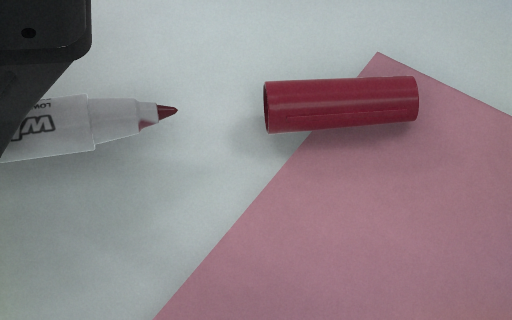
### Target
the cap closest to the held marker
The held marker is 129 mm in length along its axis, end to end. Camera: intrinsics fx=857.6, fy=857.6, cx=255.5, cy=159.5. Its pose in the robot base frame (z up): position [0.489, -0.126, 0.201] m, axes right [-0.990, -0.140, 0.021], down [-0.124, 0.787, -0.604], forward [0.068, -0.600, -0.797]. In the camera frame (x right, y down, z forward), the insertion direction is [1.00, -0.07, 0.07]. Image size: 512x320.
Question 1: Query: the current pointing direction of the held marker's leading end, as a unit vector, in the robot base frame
[-0.94, -0.33, -0.01]
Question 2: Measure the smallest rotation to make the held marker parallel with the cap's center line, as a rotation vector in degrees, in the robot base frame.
[0, 1, -6]
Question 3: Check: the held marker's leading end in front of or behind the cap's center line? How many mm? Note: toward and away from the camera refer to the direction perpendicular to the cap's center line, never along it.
Unclear from this view: somewhere between 6.0 mm in front and 9.0 mm behind. A closer look or another angle would help.
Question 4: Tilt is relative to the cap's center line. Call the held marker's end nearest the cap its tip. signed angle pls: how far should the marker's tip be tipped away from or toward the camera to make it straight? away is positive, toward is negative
-5°
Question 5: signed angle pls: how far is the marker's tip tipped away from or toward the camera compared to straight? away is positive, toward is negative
+5°
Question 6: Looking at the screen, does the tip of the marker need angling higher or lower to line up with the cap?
Lower
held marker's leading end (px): (178, 110)
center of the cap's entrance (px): (265, 108)
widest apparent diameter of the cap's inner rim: 47 px
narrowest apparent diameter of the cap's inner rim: 4 px
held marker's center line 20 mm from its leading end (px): (108, 119)
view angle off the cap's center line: 85°
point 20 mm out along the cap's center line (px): (197, 112)
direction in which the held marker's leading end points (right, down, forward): [0.98, -0.14, 0.14]
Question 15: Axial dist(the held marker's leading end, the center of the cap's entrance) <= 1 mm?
no
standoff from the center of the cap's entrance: 25.5 mm
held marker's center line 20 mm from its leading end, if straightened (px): (108, 114)
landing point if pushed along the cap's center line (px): (266, 104)
